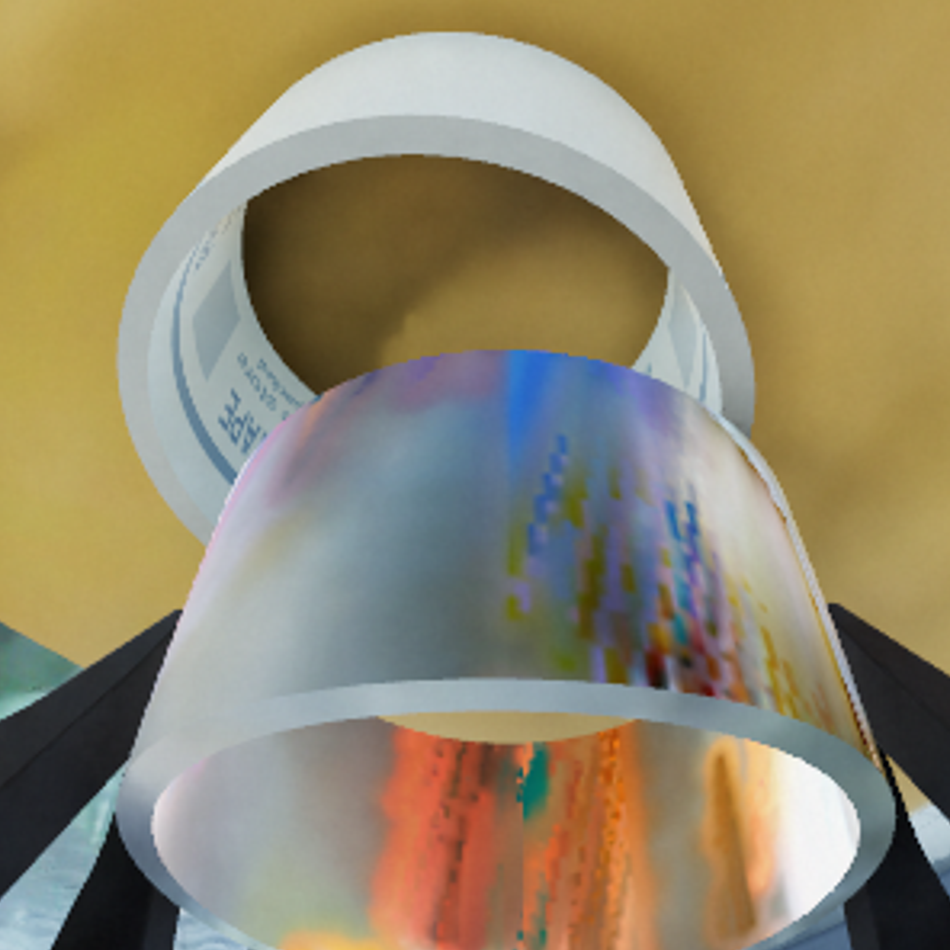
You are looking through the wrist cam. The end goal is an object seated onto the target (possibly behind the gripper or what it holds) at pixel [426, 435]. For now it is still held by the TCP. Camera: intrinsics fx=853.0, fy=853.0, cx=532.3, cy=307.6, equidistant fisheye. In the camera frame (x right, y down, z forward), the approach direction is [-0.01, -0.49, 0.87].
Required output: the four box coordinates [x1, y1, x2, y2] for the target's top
[117, 119, 755, 639]
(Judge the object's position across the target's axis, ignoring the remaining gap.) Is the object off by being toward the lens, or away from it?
Away from the lens, 25.6 mm.
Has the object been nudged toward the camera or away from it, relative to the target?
Away from it
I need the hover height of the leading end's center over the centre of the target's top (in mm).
4.9
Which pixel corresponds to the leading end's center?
[507, 600]
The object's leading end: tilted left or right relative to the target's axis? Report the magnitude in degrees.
0 degrees
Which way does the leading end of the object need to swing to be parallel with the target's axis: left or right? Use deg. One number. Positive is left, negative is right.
0
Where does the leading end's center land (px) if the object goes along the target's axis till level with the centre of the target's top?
[507, 575]
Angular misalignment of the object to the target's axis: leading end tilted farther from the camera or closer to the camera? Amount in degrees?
2 degrees farther
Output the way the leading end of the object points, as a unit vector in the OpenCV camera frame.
[-0.02, -0.46, 0.89]
